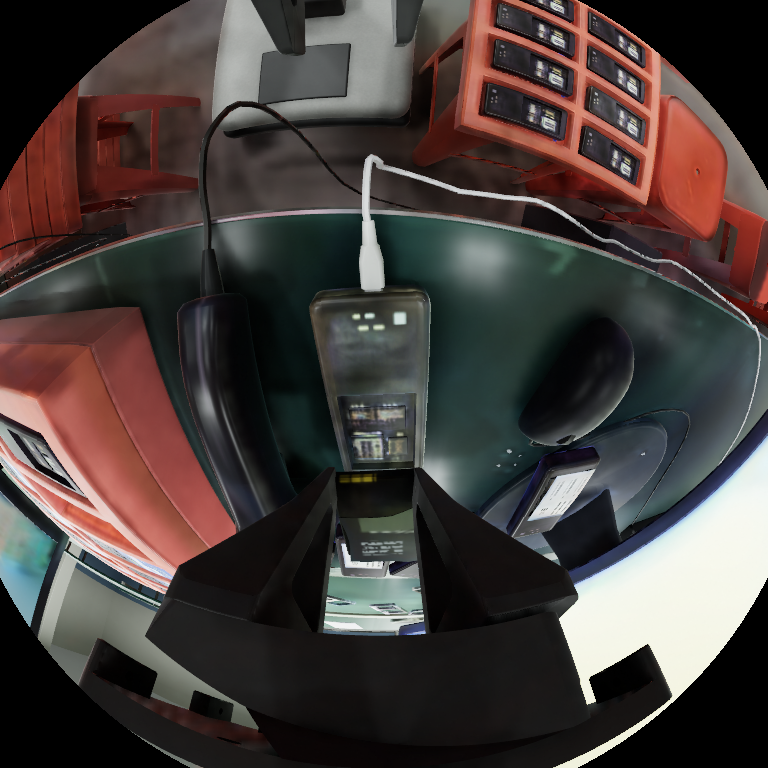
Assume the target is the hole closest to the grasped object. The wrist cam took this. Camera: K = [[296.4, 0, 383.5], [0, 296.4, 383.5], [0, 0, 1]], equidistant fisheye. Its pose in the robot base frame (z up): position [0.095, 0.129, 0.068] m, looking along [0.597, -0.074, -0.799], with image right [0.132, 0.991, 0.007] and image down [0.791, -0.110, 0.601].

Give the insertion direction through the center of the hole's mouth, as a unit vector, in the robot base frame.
[0.00, 0.00, -1.00]
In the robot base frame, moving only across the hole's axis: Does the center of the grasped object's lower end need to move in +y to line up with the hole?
yes
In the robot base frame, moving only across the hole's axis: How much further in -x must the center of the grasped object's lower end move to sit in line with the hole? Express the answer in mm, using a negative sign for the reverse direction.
9.5
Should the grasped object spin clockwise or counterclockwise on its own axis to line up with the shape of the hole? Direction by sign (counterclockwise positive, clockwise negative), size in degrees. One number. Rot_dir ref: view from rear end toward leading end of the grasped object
0
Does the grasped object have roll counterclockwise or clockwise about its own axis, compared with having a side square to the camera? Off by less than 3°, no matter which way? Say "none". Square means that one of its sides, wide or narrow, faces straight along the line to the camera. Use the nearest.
counterclockwise
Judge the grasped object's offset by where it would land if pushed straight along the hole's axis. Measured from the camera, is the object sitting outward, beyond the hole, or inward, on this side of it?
Outward
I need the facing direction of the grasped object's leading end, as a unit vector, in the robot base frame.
[0.25, -0.03, -0.97]
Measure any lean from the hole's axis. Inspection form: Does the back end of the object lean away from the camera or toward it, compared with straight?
The back end leans 14° toward the camera.
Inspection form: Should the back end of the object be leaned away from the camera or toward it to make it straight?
The back end should be leaned 14° away from the camera.
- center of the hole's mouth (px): (380, 436)
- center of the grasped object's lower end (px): (378, 513)
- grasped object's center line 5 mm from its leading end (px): (378, 521)
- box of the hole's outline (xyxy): [336, 392, 417, 470]
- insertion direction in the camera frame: [-0.01, -0.60, 0.80]
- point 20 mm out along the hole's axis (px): (380, 467)
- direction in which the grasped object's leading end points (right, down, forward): [-0.01, -0.38, 0.92]
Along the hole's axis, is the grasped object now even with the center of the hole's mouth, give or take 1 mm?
no
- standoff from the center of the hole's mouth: 39.3 mm
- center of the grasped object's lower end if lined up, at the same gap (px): (379, 503)
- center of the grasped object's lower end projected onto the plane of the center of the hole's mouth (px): (378, 448)
